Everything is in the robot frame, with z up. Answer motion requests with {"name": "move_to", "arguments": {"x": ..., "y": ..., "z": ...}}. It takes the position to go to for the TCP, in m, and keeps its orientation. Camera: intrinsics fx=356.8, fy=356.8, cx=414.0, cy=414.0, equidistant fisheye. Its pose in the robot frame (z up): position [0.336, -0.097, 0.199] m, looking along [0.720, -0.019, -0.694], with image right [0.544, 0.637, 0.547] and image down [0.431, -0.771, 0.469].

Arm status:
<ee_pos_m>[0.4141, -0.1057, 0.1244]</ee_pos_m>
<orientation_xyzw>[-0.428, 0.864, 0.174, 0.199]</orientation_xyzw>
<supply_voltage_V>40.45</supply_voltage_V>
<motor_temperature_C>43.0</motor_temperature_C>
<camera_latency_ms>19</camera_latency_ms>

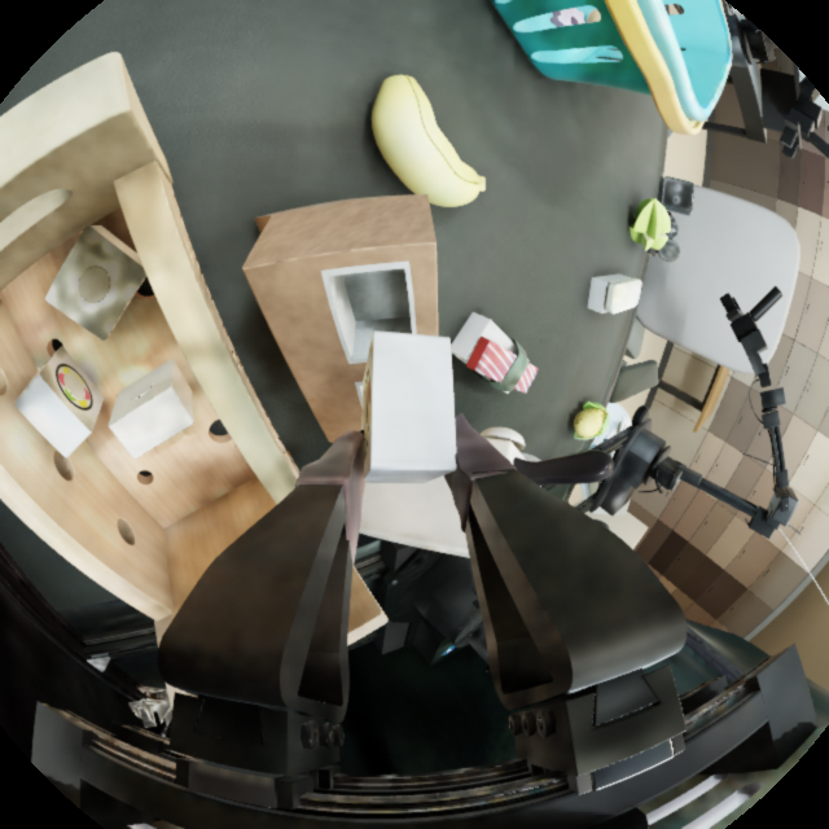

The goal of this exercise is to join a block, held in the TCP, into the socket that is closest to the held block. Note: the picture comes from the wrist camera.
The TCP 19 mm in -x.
{"name": "move_to", "arguments": {"x": 0.3951, "y": -0.1057, "z": 0.1244}}
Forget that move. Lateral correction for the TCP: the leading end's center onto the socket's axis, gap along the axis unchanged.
{"name": "move_to", "arguments": {"x": 0.4088, "y": -0.1115, "z": 0.1198}}
